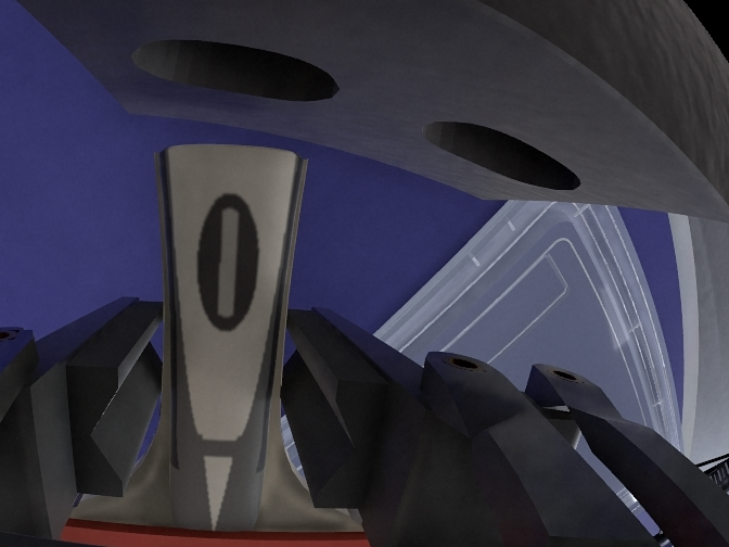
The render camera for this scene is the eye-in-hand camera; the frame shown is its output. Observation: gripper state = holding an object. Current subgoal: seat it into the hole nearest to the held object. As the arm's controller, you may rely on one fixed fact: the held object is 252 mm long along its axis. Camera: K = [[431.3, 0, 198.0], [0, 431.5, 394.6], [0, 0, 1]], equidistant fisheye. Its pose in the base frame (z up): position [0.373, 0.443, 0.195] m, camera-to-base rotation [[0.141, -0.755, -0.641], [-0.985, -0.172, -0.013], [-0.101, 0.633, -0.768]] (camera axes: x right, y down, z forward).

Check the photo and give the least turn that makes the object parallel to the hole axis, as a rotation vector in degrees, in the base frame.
[-2, -2, -7]

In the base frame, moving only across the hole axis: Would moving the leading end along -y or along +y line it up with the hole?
+y

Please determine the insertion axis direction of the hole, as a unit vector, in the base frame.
[0.96, 0.00, -0.29]

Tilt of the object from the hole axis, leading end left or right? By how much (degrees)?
Left, 8°

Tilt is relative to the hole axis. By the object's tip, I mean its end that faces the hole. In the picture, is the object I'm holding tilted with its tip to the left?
Yes

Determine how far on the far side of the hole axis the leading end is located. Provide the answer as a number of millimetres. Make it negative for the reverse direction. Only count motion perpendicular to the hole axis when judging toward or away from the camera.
+19.7

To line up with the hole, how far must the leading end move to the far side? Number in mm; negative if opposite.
-19.7

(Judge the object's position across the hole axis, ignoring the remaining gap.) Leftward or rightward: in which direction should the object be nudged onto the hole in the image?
Leftward

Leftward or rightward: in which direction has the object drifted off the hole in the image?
Rightward

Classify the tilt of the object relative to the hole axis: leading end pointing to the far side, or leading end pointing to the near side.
Far side

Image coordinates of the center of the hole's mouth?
(235, 72)

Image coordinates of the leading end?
(231, 154)

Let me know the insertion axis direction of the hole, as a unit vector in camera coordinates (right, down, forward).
[0.16, -0.91, -0.39]

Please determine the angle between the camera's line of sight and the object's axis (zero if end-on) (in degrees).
79°

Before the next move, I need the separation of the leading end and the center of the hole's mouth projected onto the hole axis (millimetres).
13.8 mm

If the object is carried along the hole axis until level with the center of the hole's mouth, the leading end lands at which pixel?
(240, 100)

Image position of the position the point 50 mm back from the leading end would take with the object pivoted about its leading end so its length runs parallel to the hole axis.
(196, 354)

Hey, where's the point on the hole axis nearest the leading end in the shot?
(223, 137)
